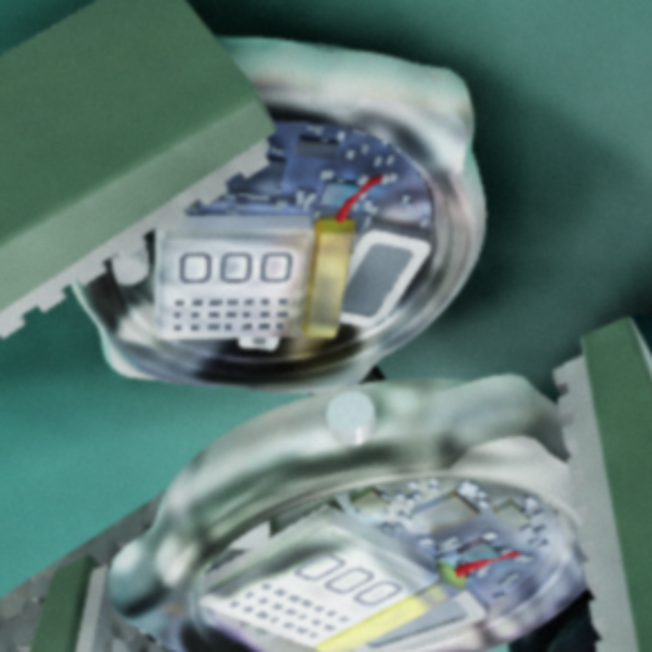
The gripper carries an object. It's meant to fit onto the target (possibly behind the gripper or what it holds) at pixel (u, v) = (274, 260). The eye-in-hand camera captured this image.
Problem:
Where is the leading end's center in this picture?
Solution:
[371, 504]
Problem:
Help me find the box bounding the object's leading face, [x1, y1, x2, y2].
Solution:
[154, 372, 585, 610]
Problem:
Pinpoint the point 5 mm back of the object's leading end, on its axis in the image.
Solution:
[379, 548]
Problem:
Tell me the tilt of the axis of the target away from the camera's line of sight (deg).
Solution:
46.0°
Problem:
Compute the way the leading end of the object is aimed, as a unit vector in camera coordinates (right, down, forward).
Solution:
[-0.14, -0.84, 0.53]
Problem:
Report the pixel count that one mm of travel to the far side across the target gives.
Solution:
6.6
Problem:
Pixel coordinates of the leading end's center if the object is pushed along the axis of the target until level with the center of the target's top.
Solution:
[338, 293]
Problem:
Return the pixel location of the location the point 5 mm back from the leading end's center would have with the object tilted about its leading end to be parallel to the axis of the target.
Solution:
[377, 546]
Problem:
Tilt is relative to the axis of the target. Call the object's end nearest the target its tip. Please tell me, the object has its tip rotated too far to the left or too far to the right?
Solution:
Too far to the left.
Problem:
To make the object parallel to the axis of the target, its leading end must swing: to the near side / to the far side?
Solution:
Far side
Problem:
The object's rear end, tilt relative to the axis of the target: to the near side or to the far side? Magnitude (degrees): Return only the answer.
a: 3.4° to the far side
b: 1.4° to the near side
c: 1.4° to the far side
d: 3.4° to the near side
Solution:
a
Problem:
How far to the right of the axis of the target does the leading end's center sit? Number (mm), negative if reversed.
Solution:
6
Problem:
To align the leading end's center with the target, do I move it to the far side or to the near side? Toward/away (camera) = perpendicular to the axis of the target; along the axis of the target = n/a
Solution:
Near side
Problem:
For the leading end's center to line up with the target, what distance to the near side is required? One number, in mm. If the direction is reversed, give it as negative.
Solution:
7
